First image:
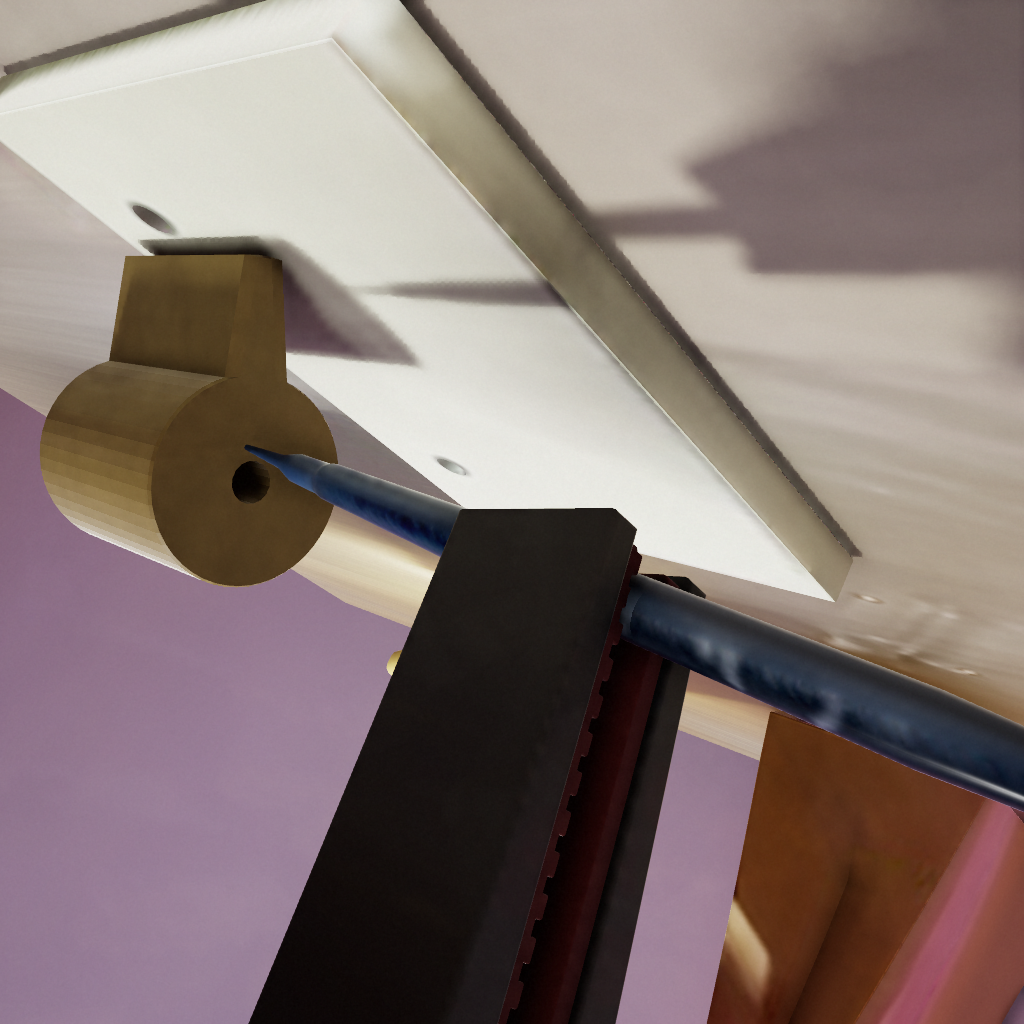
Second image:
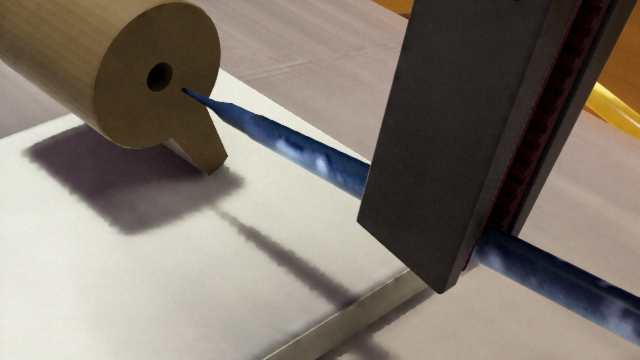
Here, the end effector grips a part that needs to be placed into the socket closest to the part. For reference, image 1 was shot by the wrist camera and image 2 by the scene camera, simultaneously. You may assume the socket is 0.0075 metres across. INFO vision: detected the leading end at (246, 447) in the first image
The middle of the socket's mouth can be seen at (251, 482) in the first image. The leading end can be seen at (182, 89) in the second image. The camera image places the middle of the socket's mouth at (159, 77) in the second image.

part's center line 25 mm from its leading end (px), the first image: (324, 479)
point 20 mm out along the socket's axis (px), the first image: (317, 500)
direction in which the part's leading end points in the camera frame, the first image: [-0.66, -0.24, 0.71]
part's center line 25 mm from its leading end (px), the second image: (252, 124)
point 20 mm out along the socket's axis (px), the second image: (214, 112)
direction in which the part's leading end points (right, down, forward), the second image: [-0.70, -0.37, 0.61]
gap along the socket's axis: 1.9 mm
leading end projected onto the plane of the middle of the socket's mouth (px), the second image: (177, 86)
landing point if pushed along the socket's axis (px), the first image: (241, 446)
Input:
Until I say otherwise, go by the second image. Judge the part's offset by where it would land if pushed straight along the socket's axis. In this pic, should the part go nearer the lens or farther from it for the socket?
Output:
Nearer
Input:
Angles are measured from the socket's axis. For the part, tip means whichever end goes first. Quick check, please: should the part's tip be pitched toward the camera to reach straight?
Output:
Yes
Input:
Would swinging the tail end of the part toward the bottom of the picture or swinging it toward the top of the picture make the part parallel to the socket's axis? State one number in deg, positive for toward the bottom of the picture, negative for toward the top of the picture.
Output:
4
